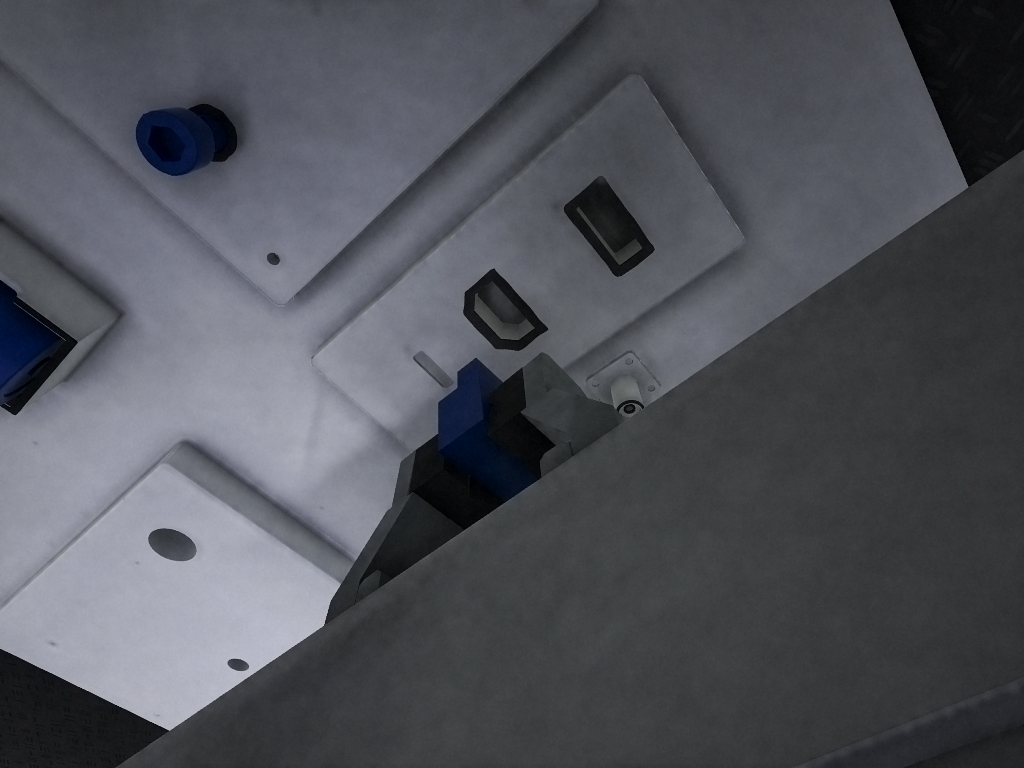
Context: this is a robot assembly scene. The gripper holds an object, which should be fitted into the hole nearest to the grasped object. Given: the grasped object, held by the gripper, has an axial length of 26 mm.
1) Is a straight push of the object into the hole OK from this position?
Not yet. Swing the object's rear end 9° left and 3° closer to the camera, pivoting on its leading end. Shift the object 1.1 mm right and 6.1 mm closer to the camera. Then guide it straight in.
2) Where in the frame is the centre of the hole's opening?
(500, 315)
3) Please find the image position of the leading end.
(486, 388)
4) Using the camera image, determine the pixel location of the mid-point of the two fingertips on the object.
(494, 422)
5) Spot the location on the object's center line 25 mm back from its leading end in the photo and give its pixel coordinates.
(495, 460)
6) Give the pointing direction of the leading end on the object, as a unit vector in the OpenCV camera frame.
[-0.11, -0.58, 0.81]
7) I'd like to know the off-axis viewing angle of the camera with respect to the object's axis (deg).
36°
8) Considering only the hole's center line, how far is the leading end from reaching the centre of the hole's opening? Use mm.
28.7 mm
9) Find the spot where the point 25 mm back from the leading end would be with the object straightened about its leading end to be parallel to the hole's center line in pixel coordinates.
(477, 453)
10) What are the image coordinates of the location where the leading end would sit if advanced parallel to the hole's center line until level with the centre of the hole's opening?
(494, 334)
